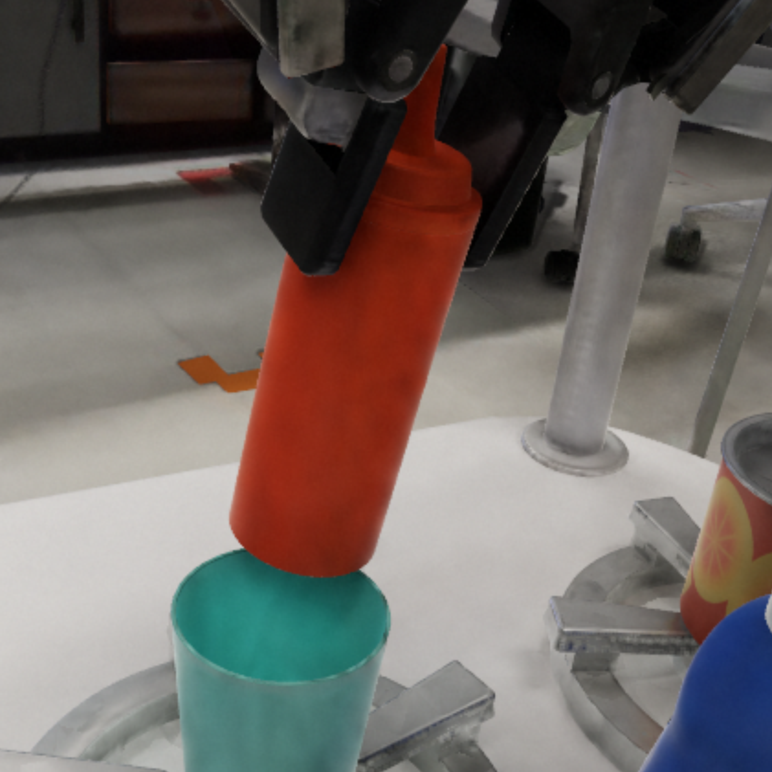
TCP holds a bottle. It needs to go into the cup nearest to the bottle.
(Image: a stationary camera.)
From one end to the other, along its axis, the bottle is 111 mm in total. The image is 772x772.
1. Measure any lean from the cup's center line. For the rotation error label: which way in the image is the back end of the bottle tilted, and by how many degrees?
Right, 8°
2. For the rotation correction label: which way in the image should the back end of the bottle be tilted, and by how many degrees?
Left, 8°
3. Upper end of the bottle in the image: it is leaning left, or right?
right
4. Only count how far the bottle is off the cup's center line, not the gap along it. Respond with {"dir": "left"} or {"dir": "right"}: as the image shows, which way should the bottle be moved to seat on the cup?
{"dir": "left"}
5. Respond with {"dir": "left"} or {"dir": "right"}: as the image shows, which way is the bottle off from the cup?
{"dir": "right"}
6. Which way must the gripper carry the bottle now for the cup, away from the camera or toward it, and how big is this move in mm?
Toward the camera, 21 mm.
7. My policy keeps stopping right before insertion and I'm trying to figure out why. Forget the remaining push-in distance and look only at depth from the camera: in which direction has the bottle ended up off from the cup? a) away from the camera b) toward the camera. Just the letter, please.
a
